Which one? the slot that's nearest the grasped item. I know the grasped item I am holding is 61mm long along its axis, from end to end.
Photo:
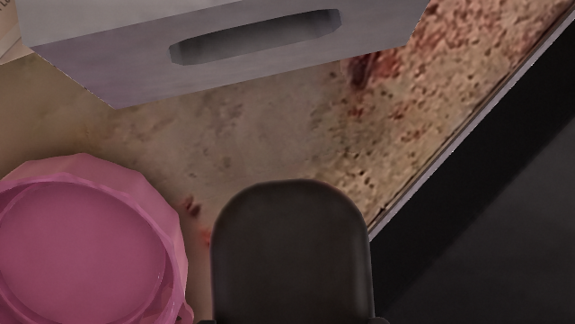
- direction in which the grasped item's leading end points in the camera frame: [-0.06, -0.99, 0.12]
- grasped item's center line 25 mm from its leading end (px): (293, 319)
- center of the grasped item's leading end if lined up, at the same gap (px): (286, 174)
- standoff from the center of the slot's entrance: 24.4 mm
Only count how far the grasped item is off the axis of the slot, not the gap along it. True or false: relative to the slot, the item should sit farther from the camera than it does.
False
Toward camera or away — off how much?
9.6 mm away from the camera.
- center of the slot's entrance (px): (255, 38)
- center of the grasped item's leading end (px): (285, 180)
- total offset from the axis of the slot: 9.6 mm
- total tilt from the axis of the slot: 9.2°
